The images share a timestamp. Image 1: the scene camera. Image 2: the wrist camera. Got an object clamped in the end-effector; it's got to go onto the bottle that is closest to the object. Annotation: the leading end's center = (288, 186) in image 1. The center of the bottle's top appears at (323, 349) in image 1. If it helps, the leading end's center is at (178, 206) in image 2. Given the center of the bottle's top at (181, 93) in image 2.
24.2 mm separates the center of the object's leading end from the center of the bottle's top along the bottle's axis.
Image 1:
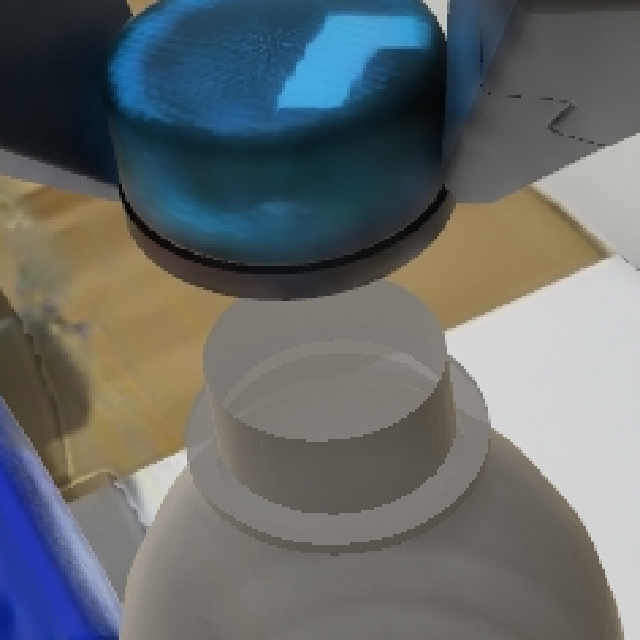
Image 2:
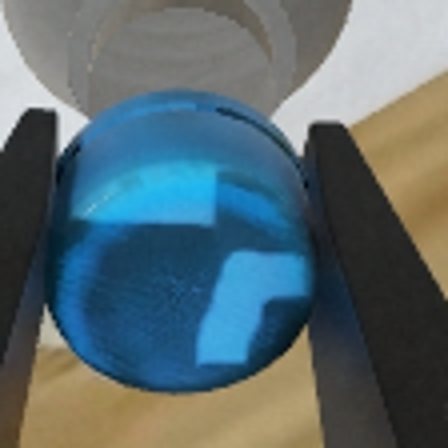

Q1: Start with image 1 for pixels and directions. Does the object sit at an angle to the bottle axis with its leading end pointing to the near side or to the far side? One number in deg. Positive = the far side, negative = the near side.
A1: 1

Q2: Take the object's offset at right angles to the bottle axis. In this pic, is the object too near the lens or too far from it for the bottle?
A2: Too near

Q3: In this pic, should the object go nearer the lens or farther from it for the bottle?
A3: Farther

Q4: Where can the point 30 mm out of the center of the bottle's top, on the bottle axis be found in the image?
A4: (300, 120)

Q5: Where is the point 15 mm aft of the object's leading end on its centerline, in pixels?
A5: (273, 54)

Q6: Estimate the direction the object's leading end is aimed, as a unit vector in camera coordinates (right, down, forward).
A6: [0.12, 0.80, 0.59]

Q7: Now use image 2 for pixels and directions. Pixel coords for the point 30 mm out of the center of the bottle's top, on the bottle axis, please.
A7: (193, 213)

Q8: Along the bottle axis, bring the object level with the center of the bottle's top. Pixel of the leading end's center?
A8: (170, 110)

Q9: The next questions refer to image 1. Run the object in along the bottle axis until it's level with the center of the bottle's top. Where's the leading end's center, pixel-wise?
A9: (308, 366)
